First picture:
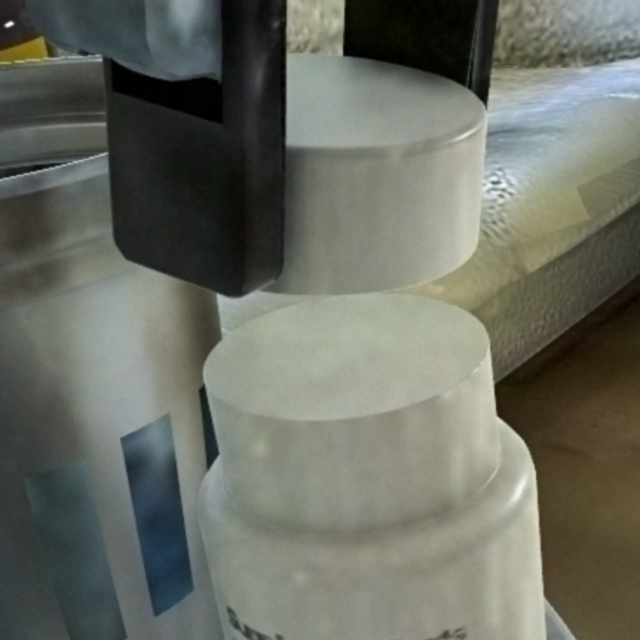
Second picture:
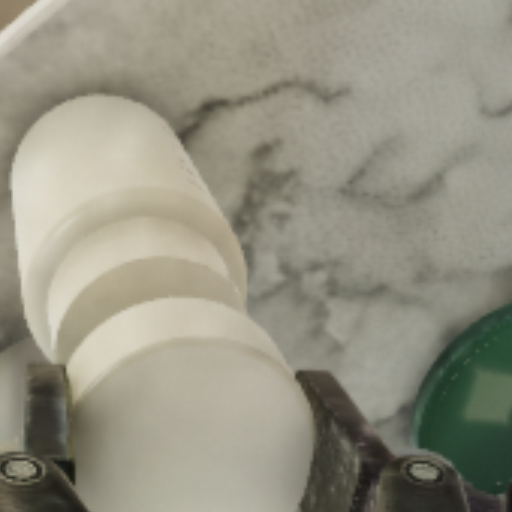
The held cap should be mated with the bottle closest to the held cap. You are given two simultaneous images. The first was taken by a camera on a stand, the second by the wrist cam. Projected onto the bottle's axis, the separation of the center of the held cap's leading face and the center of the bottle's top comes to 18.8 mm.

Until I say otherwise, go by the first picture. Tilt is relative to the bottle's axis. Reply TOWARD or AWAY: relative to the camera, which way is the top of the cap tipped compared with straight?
TOWARD
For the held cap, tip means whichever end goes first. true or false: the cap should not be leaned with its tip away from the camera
true
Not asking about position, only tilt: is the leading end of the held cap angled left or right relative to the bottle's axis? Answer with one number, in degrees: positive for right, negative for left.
-8.5
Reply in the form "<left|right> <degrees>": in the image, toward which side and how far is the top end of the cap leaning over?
right 8.5
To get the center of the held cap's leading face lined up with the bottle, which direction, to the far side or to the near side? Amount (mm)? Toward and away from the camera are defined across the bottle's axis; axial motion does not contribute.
Near side, 0.8 mm
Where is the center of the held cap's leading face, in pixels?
(310, 227)
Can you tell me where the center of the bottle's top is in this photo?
(345, 349)
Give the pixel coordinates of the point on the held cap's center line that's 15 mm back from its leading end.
(312, 121)
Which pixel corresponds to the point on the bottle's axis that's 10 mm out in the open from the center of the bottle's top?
(337, 286)
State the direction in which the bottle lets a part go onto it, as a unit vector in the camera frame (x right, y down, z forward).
[0.09, 0.89, 0.44]
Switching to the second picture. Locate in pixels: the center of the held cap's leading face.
(175, 413)
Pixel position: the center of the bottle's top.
(155, 348)
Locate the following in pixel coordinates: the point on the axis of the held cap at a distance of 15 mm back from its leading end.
(188, 452)
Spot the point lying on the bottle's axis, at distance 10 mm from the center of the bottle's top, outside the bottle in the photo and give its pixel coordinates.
(163, 376)
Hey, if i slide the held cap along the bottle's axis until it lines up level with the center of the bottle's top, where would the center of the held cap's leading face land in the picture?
(158, 359)
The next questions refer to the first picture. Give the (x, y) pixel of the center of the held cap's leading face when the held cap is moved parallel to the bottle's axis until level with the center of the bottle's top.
(328, 349)
